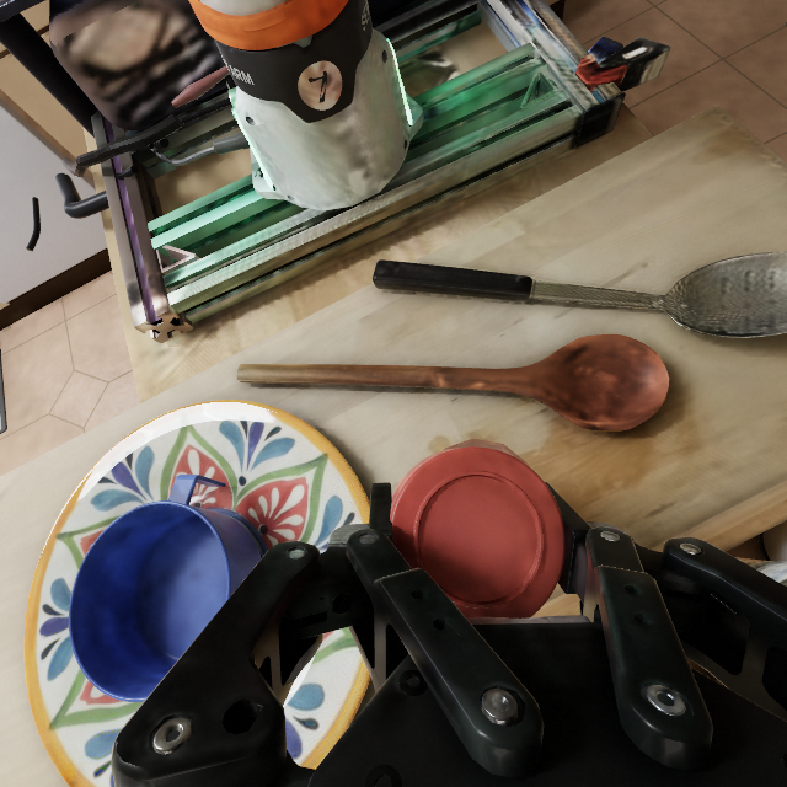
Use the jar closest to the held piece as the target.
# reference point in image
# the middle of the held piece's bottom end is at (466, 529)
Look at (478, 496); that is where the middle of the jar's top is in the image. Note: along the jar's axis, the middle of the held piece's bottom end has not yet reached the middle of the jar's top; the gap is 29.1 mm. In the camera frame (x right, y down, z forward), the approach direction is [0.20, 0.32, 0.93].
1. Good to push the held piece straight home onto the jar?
Not yet. Swing the held piece's rear end 13° left and 7° up in the image, pivoting on its leading end. Move the held piece 4.9 mm right and 13.5 mm up in the image. Then push it straight on.
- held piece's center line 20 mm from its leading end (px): (479, 536)
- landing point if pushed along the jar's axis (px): (468, 530)
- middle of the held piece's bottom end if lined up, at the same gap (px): (478, 489)
